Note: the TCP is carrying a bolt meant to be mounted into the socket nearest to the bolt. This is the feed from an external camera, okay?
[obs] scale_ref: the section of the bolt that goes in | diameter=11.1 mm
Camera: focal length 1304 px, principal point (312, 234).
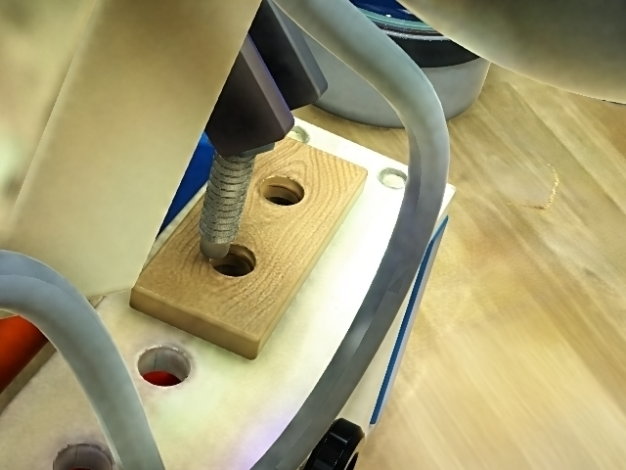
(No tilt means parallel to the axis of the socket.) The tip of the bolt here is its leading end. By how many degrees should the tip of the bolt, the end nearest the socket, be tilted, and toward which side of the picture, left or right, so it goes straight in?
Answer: 2° to the right

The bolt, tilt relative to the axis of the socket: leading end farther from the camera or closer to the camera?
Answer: Closer

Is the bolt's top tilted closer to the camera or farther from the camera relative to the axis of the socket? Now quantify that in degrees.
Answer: Farther, 2°
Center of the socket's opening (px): (232, 259)
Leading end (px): (213, 250)
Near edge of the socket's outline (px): (229, 275)
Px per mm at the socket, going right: 3.5
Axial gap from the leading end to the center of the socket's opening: 2.9 mm
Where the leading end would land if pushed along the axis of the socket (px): (212, 257)
